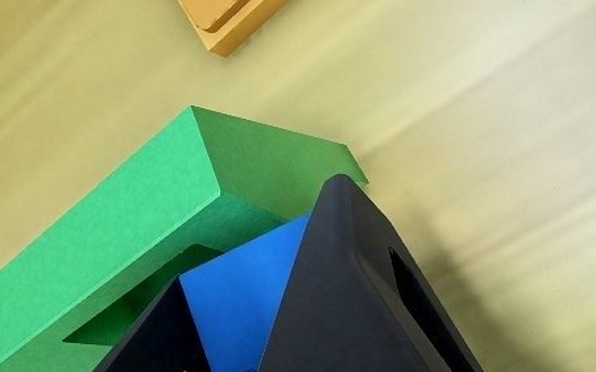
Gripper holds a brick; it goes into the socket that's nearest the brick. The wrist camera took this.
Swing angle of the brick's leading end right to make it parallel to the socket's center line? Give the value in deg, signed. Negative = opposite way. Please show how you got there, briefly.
Leading end at (275, 245)
10 mm back along its center line: (296, 297)
If it were straight, that would be at (295, 295)
The difference has a component of 1.8 px right
At about 5.89 px/mm, that's 1.8 / 5.89 = 0.3 mm
Its tail end leans asin(0.3 / 10) = 2° that way, so its leading end points left
Answer: +2
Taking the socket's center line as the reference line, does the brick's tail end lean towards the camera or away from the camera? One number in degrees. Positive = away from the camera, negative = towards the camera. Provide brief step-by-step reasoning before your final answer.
Leading end at (275, 245)
10 mm back along its center line: (296, 297)
If it were straight, that would be at (295, 295)
The difference has a component of 3.2 px away from the camera
At about 2.31 px/mm, that's 3.2 / 2.31 = 1.4 mm
Its tail end leans asin(1.4 / 10) = 8° that way, so its leading end points towards the camera
Answer: +8
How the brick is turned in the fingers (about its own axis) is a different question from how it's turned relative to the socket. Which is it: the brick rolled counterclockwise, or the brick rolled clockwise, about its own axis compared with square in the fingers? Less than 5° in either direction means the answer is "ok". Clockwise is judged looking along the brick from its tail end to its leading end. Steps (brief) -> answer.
Across its leading end, its midline runs from (197, 283) to (357, 206)
Square in the fingers, that would run from (210, 285) to (350, 200)
So it's rolled about 15° clockwise
Answer: clockwise
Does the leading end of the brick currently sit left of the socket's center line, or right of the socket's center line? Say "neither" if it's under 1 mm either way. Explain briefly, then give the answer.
Leading end at (275, 245), socket at (165, 303)
Gap along the axis ≈ 3.0 mm
Pushed straight in, it lands at (270, 231)
Its miss has a component of 122.3 px right
Scale that way ≈ 5.5 px/mm
Offset = 122.3 / 5.5 = 22.2 mm
Answer: right
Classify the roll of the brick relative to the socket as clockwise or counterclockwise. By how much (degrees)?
clockwise, 15°
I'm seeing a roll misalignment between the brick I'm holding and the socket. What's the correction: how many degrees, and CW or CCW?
15° CCW
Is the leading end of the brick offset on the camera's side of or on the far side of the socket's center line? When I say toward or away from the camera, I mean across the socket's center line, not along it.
camera's side
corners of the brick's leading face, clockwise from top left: (176, 276), (348, 192), (365, 218), (215, 289)
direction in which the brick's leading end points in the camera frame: [-0.37, -0.89, 0.26]
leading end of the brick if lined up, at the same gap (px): (168, 316)
